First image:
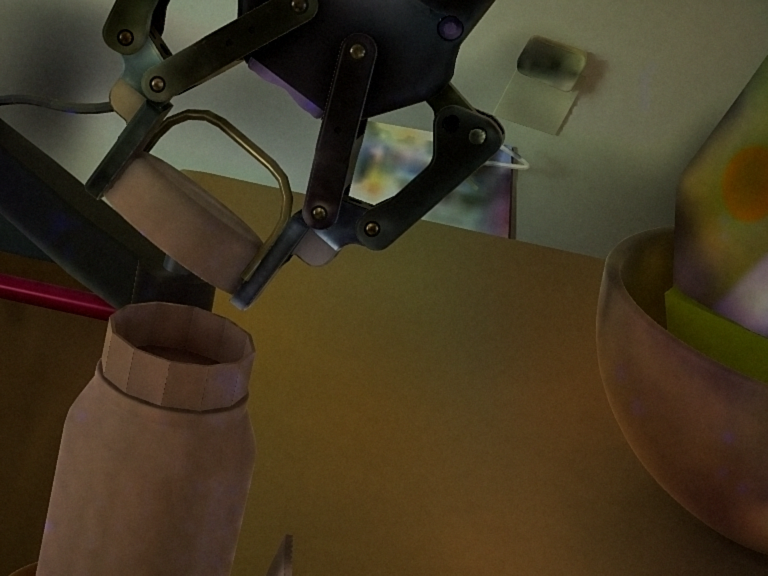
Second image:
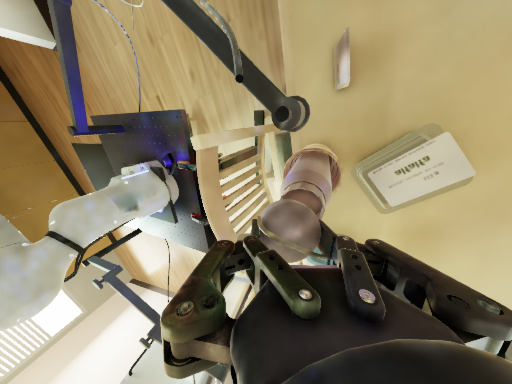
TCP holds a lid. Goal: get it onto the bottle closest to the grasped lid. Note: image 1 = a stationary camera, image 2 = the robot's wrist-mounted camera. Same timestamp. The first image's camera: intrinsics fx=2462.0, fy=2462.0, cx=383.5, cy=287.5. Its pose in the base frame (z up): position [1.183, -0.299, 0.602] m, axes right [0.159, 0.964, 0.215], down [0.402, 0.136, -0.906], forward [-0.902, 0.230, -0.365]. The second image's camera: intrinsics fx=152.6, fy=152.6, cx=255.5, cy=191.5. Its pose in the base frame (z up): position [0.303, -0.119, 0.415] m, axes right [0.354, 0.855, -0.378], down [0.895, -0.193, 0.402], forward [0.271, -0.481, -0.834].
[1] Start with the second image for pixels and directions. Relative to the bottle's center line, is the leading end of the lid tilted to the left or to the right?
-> Left

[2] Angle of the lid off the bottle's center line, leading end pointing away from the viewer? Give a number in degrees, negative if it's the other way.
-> 22

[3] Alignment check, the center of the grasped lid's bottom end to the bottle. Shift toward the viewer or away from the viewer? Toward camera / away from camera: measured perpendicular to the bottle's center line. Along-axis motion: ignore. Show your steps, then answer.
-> The second image: leading end at (285, 227), bottle at (300, 208)
The first image: leading end at (169, 243), bottle at (182, 333)
Let g be the gap along the axis, d the offset away from the second image's camera, and s the offset to the right in the second image
s ≈ -8.7 mm
In the second image it looks 23.1 mm out along the axis: 0.51 g + 0.86 d + 0.04 s = 23.1
In the first image it looks 30.1 mm out along the axis: 0.92 g - 0.37 d - 0.14 s = 30.1
Solving: g = 34.2 mm, d = 7.0 mm
Answer: Toward
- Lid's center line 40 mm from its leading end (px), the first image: (240, 152)
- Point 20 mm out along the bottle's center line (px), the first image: (193, 282)
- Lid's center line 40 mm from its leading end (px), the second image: (296, 245)
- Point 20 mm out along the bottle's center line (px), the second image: (297, 217)
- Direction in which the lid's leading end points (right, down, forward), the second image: [-0.02, -0.14, 0.99]
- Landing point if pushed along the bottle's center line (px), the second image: (291, 210)
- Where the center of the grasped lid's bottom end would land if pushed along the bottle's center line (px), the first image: (152, 331)
